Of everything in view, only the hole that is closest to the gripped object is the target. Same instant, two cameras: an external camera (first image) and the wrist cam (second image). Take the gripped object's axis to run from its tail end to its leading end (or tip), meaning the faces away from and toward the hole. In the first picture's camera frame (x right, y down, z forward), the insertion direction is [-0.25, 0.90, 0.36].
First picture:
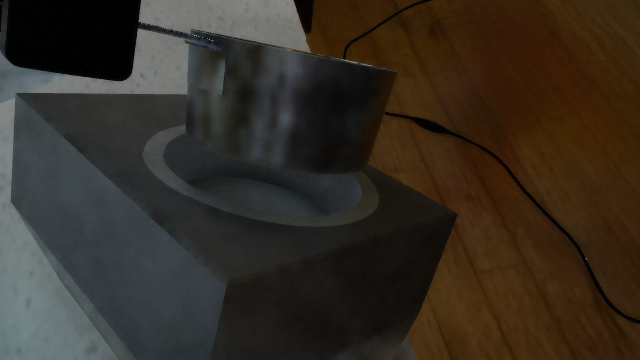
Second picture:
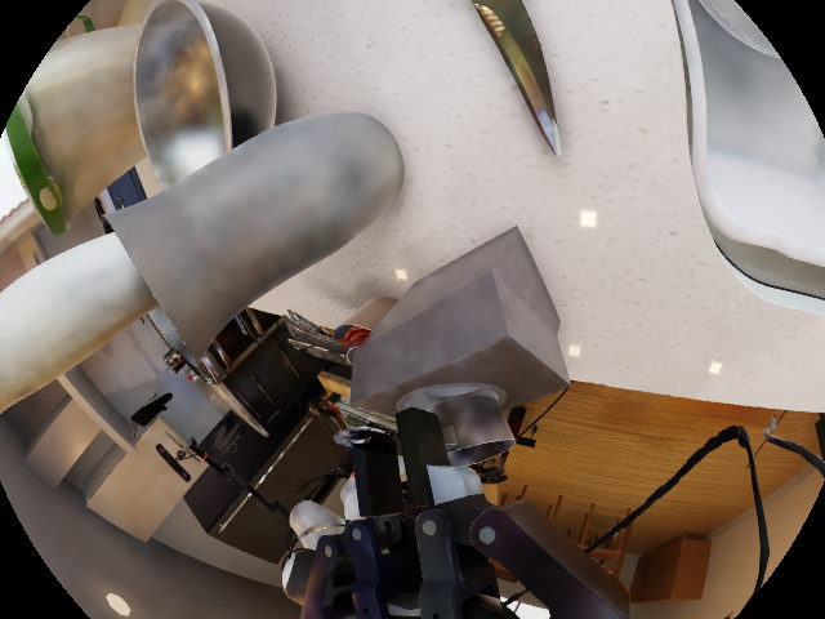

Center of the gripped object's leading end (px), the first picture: (277,149)
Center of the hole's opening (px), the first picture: (265,167)
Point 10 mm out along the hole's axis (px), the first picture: (273,133)
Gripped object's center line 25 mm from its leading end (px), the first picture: (294,59)
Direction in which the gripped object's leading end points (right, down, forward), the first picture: [-0.20, 0.95, 0.23]
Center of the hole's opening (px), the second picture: (451,405)
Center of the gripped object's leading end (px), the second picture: (456,414)
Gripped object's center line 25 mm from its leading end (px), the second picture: (466,453)
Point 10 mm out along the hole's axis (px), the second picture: (452,421)
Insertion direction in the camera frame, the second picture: [-0.02, -0.79, 0.61]
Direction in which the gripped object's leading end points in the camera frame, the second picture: [-0.17, -0.75, 0.64]
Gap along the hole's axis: 5 mm
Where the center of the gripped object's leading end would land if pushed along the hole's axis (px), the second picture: (455,406)
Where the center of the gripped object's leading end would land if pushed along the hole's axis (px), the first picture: (273,165)
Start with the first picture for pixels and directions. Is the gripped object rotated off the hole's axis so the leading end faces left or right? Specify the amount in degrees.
Right, 3 degrees
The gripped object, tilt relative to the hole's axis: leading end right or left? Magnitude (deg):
Right, 3 degrees
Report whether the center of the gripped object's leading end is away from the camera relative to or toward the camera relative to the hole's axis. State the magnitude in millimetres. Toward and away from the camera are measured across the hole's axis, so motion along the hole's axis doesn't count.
Away, 3 mm
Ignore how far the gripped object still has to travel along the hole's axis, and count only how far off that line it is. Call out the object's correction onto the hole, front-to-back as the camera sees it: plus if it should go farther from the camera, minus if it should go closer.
-3 mm
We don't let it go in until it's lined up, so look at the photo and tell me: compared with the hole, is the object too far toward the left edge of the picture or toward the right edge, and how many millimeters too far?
Toward the right edge, 2 mm
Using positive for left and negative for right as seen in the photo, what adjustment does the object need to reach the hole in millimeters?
+2 mm
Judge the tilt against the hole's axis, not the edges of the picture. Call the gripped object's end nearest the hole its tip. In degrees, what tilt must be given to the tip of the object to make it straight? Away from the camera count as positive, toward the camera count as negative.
+8°
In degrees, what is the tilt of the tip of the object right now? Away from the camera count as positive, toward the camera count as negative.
-8°
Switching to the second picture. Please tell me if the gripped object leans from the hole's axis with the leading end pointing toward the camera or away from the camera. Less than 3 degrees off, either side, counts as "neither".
neither
